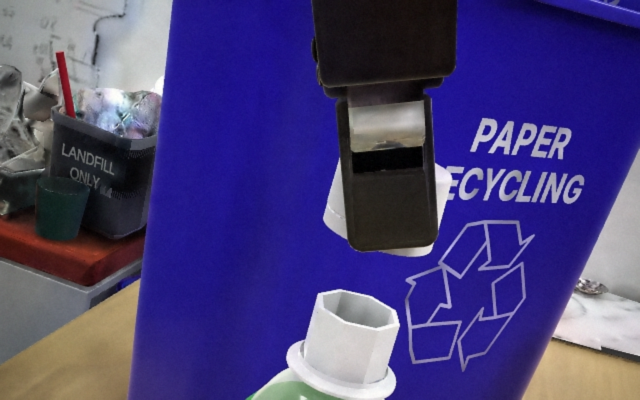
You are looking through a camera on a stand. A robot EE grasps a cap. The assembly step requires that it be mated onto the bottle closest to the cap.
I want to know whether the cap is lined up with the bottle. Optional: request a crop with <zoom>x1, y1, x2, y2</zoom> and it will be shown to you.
<zoom>250, 170, 450, 370</zoom>
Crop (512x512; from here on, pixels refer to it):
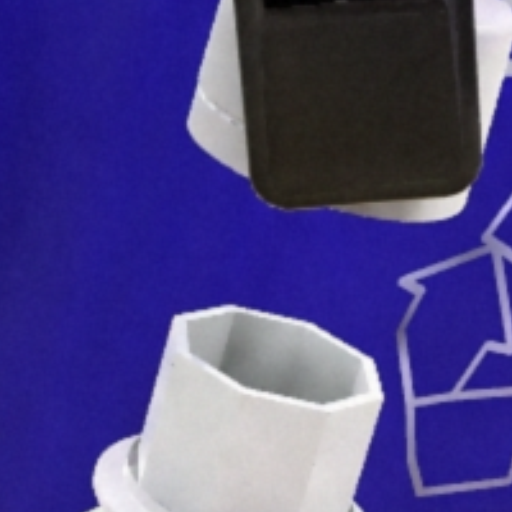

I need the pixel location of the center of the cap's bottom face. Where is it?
[325, 163]

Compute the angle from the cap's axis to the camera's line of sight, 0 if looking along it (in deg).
73

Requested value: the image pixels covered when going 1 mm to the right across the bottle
9.1

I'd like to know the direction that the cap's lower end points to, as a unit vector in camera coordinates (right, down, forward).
[-0.25, 0.93, 0.27]

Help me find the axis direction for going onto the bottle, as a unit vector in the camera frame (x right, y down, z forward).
[-0.25, 0.93, 0.28]

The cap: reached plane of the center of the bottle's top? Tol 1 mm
No

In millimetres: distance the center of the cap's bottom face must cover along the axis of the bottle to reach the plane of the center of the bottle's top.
24.7 mm

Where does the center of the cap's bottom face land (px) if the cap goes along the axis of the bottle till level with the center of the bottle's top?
[264, 375]

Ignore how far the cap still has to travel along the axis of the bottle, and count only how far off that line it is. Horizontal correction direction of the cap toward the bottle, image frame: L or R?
R

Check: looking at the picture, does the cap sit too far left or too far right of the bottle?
Too far left

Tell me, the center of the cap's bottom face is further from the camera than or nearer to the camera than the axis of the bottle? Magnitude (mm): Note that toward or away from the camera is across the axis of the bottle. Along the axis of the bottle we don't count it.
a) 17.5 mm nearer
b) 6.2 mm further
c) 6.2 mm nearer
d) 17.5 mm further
c

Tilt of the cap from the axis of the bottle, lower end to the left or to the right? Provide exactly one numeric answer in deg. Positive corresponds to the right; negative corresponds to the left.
0
